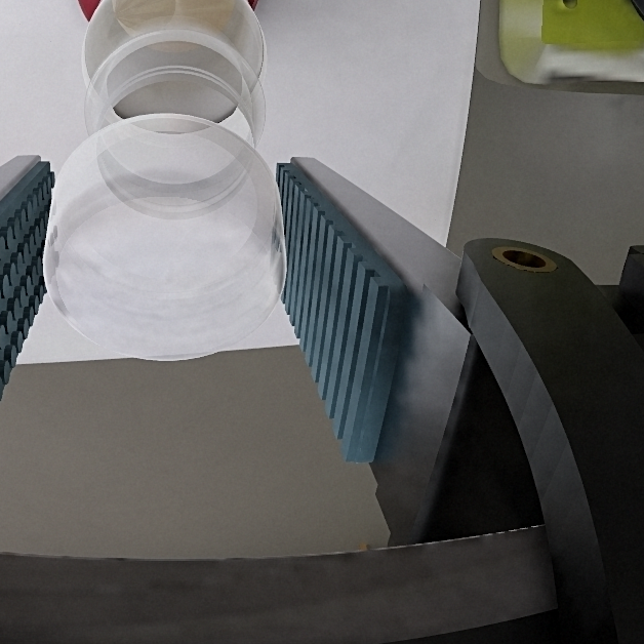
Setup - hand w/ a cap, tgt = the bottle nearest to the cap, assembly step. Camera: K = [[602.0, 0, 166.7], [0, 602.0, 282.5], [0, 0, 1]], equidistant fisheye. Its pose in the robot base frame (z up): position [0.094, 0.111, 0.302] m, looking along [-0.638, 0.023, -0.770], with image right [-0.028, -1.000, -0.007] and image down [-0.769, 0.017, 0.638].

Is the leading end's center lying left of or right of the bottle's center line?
Left
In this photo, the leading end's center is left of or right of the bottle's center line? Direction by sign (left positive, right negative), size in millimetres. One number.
1.8
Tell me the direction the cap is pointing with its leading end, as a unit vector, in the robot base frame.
[0.06, -0.01, -1.00]
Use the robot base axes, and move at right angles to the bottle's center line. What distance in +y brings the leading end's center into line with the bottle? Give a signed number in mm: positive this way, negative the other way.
-1.9
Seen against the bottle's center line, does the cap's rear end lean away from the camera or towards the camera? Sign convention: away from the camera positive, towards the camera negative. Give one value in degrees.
3
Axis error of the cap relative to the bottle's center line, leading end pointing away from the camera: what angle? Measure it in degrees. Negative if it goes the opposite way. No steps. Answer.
-3
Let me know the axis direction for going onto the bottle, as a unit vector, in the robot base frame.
[0.00, 0.00, -1.00]
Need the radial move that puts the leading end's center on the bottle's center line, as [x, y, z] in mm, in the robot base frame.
[4.4, -1.9, 0.0]
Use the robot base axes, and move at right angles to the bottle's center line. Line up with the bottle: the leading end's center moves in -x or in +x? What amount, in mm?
4.4 mm +x
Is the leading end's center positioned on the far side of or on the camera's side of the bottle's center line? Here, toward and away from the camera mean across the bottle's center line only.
Far side
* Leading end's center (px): (166, 211)
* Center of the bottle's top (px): (175, 147)
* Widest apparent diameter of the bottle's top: 161 px
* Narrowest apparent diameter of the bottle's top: 141 px
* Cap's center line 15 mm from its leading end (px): (164, 264)
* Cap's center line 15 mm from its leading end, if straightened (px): (165, 260)
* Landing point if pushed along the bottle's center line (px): (166, 166)
